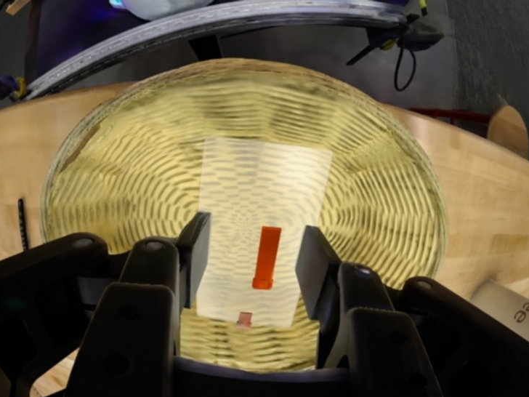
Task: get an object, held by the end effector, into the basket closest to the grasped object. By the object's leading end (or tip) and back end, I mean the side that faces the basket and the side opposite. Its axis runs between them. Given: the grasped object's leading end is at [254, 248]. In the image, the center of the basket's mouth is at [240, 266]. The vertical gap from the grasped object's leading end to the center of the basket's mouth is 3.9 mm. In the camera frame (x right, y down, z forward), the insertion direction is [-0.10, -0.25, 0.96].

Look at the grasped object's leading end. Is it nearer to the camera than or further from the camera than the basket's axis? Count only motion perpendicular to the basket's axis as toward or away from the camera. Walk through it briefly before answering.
Leading end at [254, 248], basket at [240, 266]
Gap along the axis ≈ 3.9 mm
Pushed straight in, it lands at [254, 244]
Its miss has a component of 22.5 px nearer to the camera
Scale that way ≈ 2.01 px/mm
Offset = 22.5 / 2.01 = 11.2 mm
Answer: nearer

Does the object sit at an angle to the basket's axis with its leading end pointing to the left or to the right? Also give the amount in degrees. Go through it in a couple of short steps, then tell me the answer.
Leading end at [254, 248]
10 mm back along its center line: [255, 259]
If it were straight, that would be at [254, 258]
The difference has a component of 0.5 px to the right
At about 2.58 px/mm, that's 0.5 / 2.58 = 0.2 mm
Its back end leans asin(0.2 / 10) = 1° that way, so its leading end points to the left
Answer: left, 1°

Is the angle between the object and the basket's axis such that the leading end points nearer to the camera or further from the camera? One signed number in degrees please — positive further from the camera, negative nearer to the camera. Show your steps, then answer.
If it were straight, the object would be seen about 23° from end-on
It's seen about 27° from end-on
Its back end leans 27 - 23 = 4° further from the camera, so its leading end points nearer to the camera
Answer: -4
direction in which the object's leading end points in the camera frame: [-0.11, -0.31, 0.94]
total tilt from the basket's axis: 4°
